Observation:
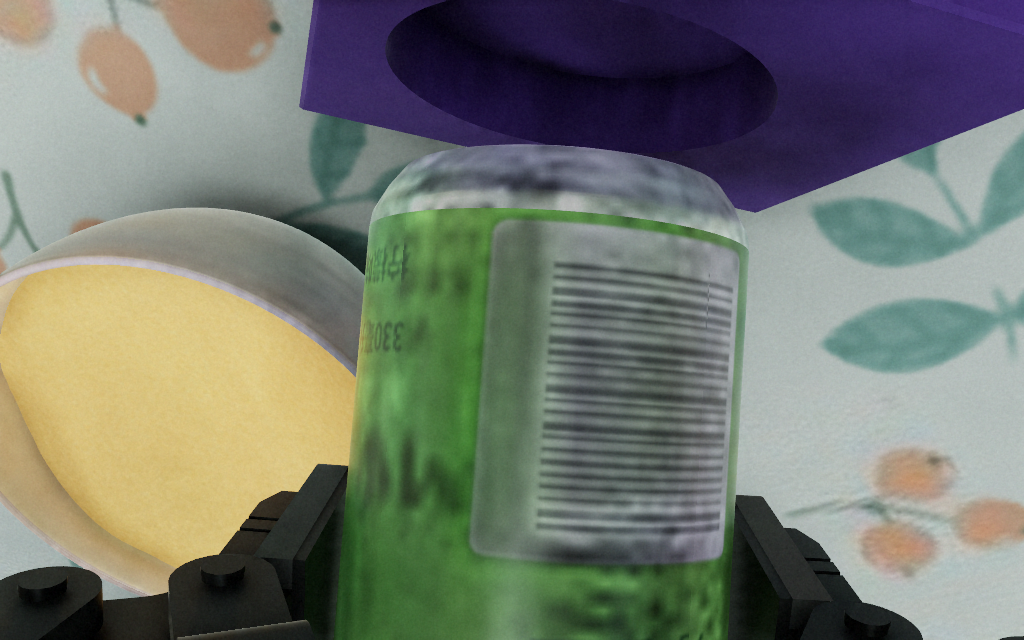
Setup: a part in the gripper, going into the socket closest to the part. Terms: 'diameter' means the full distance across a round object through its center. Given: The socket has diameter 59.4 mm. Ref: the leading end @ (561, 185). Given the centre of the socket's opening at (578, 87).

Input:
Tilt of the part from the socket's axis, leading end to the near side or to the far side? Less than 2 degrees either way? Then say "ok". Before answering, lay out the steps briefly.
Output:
If it were straight, the part would be seen about 74° from end-on
It's seen about 77° from end-on
Its back end leans 77 - 74 = 3° to the far side, so its leading end points to the near side
=> Near side

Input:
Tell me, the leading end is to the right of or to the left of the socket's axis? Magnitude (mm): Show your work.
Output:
Leading end at (561, 185), socket at (578, 87)
Gap along the axis ≈ 14.9 mm
Pushed straight in, it lands at (575, 94)
Its miss has a component of 1.9 px left
Scale that way ≈ 6.47 px/mm
Offset = 1.9 / 6.47 = 0.3 mm
=> Left, 0.3 mm

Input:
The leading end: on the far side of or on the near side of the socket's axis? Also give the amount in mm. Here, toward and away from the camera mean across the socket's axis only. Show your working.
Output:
Leading end at (561, 185), socket at (578, 87)
Gap along the axis ≈ 14.9 mm
Pushed straight in, it lands at (575, 94)
Its miss has a component of 6.8 px to the far side
Scale that way ≈ 2.42 px/mm
Offset = 6.8 / 2.42 = 2.8 mm
=> Far side, 2.8 mm

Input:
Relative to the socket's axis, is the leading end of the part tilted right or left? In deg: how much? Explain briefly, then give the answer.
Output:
Leading end at (561, 185)
50 mm back along its center line: (538, 513)
If it were straight, that would be at (512, 512)
The difference has a component of 25.3 px right
At about 6.72 px/mm, that's 25.3 / 6.72 = 3.8 mm
Its back end leans asin(3.8 / 50) = 4° that way, so its leading end points left
=> Left, 4 degrees
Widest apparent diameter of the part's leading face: 329 px
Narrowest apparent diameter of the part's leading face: 73 px
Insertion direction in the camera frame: [0.15, -0.98, 0.13]
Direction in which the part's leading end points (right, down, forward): [0.07, -0.99, 0.08]
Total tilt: 5 degrees
